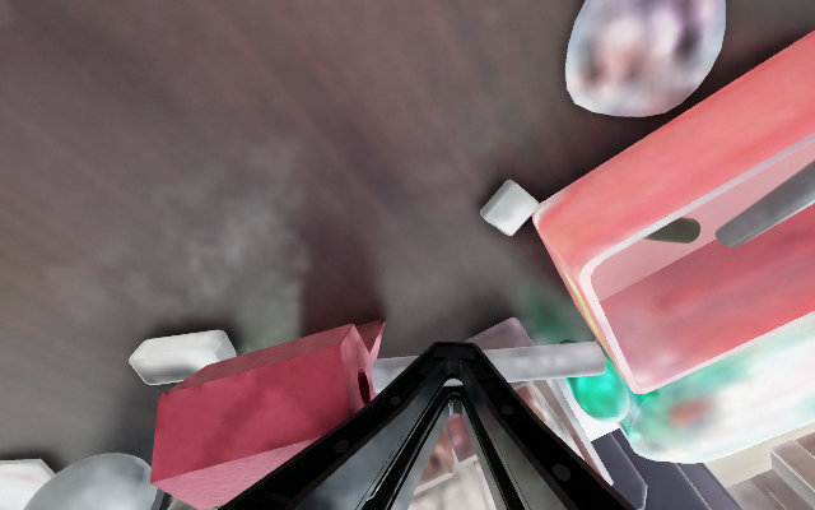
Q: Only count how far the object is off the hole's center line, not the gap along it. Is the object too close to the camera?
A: No.
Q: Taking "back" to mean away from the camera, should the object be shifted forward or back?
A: forward
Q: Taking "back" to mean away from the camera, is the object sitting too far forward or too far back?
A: too far back
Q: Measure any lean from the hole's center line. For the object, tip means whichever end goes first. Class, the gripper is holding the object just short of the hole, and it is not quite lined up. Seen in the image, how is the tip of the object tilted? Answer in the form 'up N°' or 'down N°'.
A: up 10°
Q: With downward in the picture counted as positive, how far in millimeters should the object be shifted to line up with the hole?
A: +2.3 mm
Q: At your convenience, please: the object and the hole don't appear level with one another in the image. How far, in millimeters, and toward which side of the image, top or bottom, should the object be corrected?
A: Toward the bottom, 2.3 mm
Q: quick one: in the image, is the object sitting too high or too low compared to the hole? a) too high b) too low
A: a
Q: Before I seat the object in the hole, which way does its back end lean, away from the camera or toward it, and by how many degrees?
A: Away from the camera, by 4 degrees.
